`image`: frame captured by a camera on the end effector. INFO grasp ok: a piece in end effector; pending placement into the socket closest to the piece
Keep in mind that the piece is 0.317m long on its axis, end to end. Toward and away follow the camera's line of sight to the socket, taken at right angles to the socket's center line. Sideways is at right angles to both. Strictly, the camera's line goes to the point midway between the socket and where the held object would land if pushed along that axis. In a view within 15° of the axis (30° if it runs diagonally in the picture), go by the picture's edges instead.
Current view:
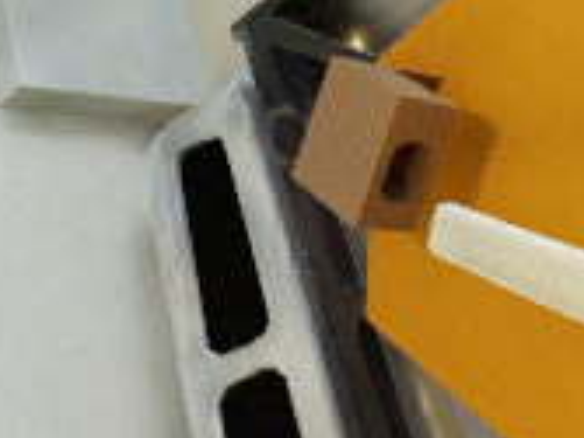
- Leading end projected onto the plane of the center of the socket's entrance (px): [390, 190]
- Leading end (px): [439, 226]
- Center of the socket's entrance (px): [405, 172]

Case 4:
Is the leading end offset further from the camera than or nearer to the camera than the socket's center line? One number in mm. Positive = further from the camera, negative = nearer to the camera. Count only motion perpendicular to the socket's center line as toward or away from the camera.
-1
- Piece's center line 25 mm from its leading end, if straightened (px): [489, 264]
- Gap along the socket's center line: 28 mm

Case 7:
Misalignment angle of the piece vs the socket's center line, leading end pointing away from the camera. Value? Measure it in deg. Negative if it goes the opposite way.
11.0

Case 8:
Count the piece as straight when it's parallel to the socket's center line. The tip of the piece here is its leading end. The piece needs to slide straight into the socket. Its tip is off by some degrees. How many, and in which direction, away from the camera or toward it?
11.0 degrees, away from the camera.
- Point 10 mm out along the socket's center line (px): [422, 184]

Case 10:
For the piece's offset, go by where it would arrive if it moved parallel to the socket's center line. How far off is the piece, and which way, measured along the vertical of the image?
7 mm toward the bottom

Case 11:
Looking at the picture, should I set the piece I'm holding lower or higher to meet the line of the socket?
higher

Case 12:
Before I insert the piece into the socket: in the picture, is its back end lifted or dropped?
Lifted
